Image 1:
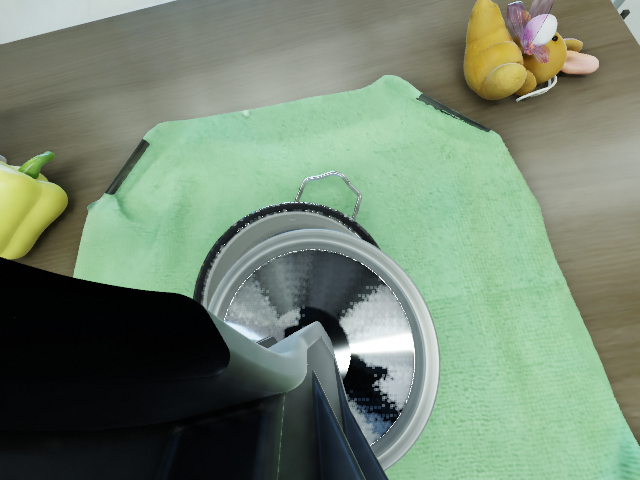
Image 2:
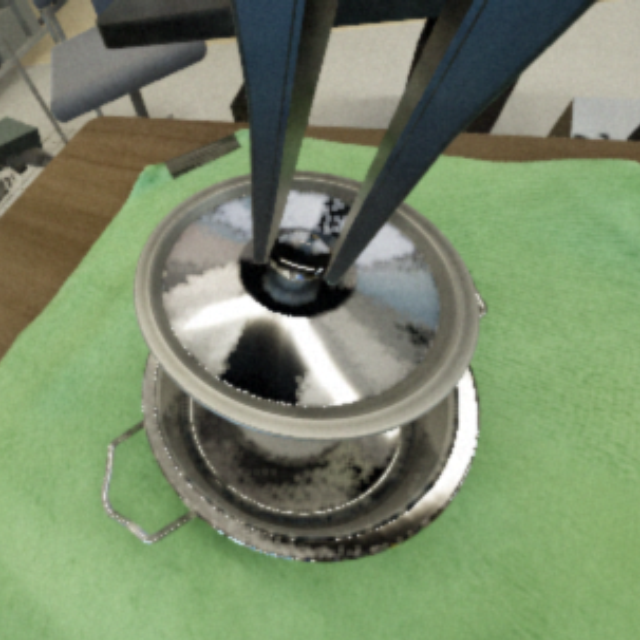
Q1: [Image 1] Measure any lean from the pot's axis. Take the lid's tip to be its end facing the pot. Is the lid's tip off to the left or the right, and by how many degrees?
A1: The right, 8°

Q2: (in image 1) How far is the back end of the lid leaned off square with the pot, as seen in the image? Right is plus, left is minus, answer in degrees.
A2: -8°

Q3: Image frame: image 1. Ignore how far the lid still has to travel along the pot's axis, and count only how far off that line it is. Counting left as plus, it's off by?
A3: -12 mm

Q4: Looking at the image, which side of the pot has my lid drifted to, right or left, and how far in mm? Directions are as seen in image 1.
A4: Right, 12 mm

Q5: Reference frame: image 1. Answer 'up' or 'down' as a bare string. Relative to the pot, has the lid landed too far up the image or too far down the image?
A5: down

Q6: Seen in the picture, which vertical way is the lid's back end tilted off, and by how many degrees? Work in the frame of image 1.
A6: Down, 8°
